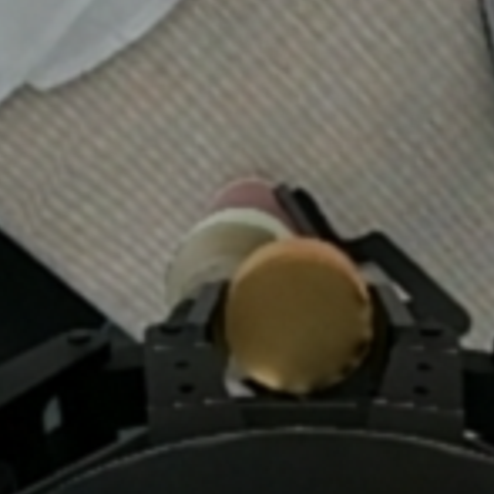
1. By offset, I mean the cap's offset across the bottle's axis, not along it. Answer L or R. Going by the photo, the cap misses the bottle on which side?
R
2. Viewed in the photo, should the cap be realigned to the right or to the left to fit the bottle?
Left
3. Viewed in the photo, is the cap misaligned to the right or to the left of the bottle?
Right
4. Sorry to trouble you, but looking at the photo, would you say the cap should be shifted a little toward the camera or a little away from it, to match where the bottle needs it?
away
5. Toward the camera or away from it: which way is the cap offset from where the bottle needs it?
Toward
